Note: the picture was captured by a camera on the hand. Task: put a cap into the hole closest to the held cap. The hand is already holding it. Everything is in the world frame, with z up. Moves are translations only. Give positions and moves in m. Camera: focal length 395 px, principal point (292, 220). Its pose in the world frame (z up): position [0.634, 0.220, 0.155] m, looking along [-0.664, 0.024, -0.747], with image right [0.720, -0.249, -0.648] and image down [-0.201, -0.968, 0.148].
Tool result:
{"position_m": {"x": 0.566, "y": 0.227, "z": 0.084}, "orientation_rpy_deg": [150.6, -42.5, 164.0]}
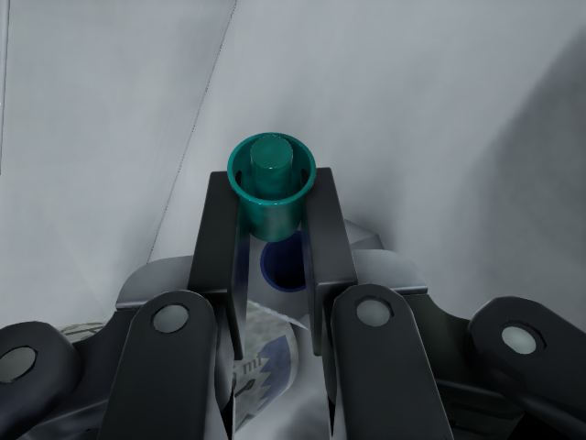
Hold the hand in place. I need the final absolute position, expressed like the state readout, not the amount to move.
{"x": 0.566, "y": 0.227, "z": 0.084}

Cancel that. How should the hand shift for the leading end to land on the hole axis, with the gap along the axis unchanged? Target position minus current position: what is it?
{"x": 0.000, "y": -0.003, "z": 0.002}
